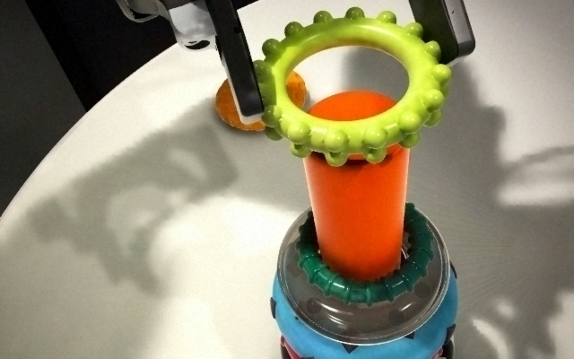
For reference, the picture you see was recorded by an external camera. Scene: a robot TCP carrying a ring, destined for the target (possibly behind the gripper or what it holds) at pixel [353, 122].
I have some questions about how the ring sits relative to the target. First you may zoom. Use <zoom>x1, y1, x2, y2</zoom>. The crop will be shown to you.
<zoom>170, 0, 500, 330</zoom>
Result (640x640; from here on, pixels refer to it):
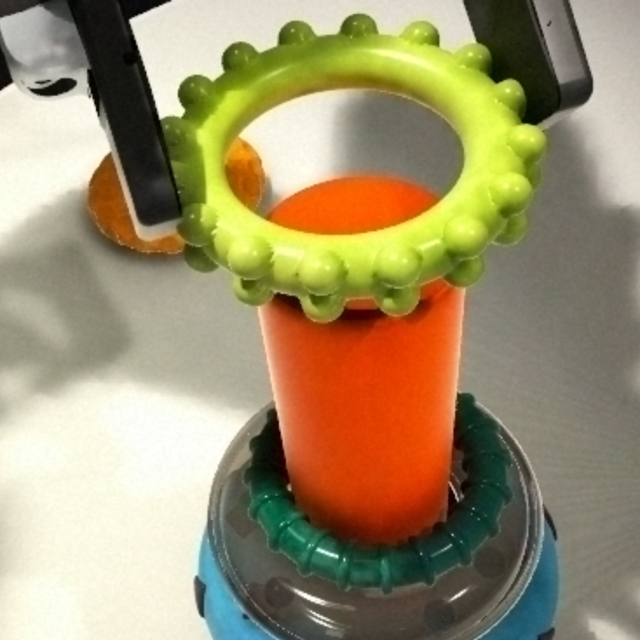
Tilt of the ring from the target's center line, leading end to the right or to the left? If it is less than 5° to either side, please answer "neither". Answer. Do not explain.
neither
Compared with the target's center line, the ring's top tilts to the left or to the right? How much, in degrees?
Right, 1°
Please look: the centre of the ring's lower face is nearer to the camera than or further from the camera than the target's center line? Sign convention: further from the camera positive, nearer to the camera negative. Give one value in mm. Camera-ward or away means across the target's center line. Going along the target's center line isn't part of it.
+4.5
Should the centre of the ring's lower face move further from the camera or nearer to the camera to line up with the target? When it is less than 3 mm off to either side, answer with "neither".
Nearer
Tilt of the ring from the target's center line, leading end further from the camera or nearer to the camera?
Further
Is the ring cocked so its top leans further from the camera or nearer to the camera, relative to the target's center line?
Nearer
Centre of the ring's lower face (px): (343, 186)
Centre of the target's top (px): (356, 236)
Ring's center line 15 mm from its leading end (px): (341, 122)
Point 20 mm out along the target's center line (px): (351, 149)
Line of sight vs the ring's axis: 46°
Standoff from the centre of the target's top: 8.4 mm
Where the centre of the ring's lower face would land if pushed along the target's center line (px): (345, 221)
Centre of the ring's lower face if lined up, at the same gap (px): (354, 201)
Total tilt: 5°
